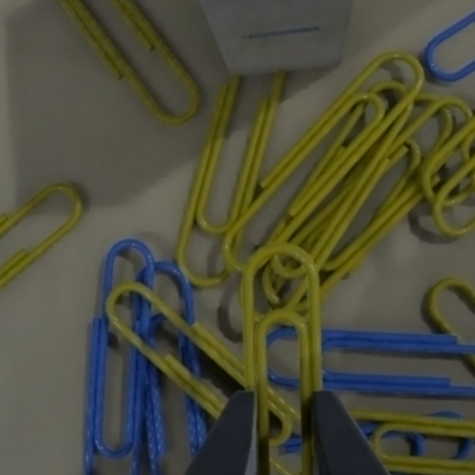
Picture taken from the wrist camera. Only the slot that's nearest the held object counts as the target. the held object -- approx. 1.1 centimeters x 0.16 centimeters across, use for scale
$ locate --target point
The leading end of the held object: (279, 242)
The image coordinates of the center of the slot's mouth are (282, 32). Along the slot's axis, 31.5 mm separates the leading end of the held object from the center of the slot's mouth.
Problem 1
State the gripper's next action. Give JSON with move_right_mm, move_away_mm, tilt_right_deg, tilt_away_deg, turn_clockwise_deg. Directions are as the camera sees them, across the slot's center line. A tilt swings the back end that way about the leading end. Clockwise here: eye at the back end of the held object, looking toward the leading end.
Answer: {"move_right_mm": 4.1, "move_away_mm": 4.1, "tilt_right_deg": 5, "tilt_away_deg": 1, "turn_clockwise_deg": 3}
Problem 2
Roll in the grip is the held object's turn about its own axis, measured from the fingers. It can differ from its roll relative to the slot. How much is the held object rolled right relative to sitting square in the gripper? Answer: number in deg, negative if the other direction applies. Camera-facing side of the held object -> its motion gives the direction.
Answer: -5
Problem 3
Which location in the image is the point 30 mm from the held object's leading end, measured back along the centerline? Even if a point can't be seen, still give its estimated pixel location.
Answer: (285, 450)
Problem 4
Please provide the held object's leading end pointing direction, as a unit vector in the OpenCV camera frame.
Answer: [-0.03, -1.00, 0.01]
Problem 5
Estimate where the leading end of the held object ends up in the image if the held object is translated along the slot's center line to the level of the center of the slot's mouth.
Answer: (253, 28)
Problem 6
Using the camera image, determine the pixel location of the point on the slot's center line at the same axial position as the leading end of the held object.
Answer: (307, 239)
